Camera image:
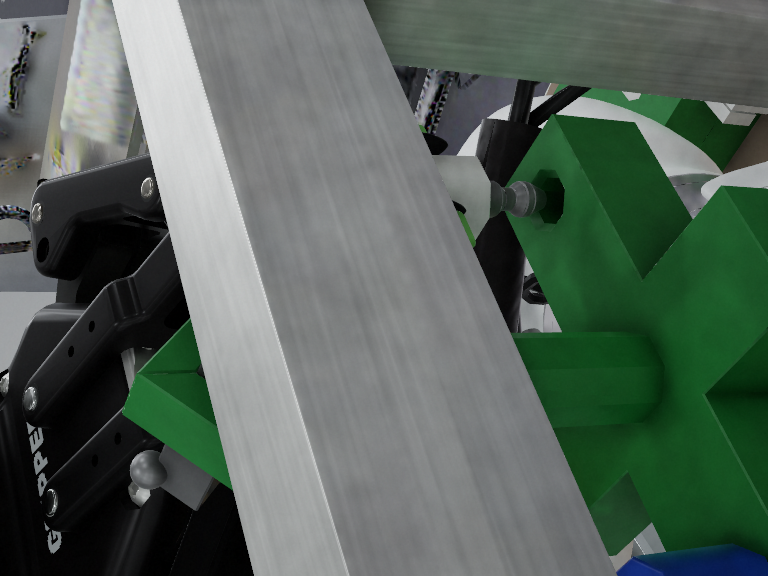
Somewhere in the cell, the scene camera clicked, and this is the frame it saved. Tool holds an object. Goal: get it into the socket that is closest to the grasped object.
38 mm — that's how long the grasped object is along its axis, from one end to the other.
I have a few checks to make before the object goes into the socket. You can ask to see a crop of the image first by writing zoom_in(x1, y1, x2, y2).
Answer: zoom_in(420, 120, 600, 300)
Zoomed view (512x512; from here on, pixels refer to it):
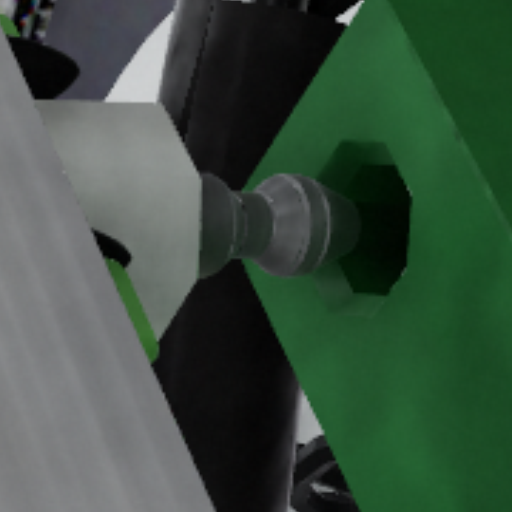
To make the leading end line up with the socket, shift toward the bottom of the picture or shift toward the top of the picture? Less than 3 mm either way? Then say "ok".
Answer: ok
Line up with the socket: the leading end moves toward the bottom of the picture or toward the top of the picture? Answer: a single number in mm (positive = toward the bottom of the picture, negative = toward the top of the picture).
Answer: 0.1
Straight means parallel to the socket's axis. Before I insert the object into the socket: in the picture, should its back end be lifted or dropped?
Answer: Lifted
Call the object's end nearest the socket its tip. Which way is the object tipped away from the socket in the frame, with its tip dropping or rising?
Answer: rising
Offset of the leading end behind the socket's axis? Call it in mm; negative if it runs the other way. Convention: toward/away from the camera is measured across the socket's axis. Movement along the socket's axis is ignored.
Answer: 0.1
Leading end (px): x=346, y=226
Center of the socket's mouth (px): x=356, y=228
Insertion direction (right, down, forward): [0.88, 0.01, 0.47]
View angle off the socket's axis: 54°
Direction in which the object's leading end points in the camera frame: [0.88, -0.03, 0.48]
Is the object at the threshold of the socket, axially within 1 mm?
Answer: Yes
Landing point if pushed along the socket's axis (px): x=356, y=226
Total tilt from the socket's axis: 2°
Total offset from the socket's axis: 0.1 mm
